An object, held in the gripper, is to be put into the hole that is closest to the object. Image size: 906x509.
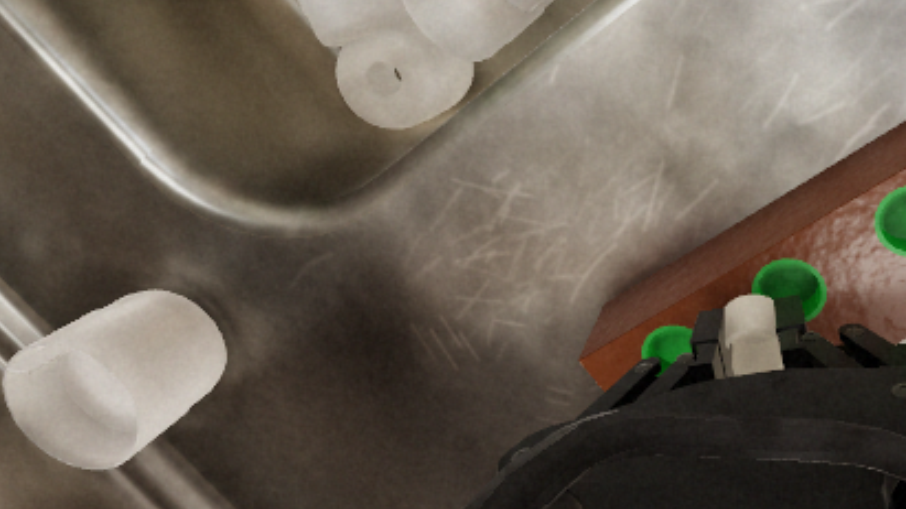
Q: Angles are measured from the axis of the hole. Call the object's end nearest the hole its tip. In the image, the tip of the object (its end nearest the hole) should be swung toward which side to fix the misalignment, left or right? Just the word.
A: right
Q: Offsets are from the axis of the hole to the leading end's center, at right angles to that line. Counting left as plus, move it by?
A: -11 mm
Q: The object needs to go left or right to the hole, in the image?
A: Right
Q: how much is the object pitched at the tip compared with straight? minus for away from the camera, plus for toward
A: +8°
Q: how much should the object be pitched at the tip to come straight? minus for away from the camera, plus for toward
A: -8°
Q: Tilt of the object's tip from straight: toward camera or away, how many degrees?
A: Toward, 8°
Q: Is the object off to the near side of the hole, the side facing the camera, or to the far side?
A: far
